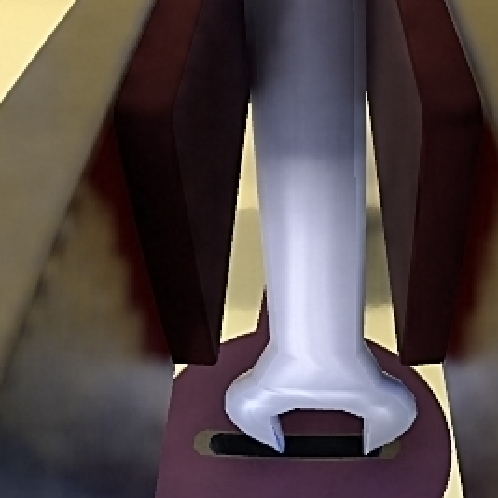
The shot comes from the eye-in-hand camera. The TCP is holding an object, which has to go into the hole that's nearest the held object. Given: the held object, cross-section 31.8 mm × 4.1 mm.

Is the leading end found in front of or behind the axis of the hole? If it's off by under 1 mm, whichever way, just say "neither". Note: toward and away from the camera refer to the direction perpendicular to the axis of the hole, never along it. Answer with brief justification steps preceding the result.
Leading end at (322, 448), hole at (296, 446)
Gap along the axis ≈ 3.5 mm
Pushed straight in, it lands at (322, 454)
Its miss has a component of 9.7 px toward the viewer
Scale that way ≈ 4.56 px/mm
Offset = 9.7 / 4.56 = 2.1 mm
=> in front

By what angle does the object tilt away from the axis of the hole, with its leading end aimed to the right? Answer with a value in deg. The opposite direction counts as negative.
-1

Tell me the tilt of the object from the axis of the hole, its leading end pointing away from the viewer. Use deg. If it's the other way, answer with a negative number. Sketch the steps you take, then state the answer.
Leading end at (322, 448)
50 mm back along its center line: (317, 296)
If it were straight, that would be at (317, 329)
The difference has a component of 33.6 px away from the viewer
At about 6.19 px/mm, that's 33.6 / 6.19 = 5.4 mm
Its rear end leans asin(5.4 / 50) = 6° that way, so its leading end points toward the viewer
=> -6
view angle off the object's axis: 25°
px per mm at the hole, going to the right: 5.4
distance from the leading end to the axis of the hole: 5.2 mm
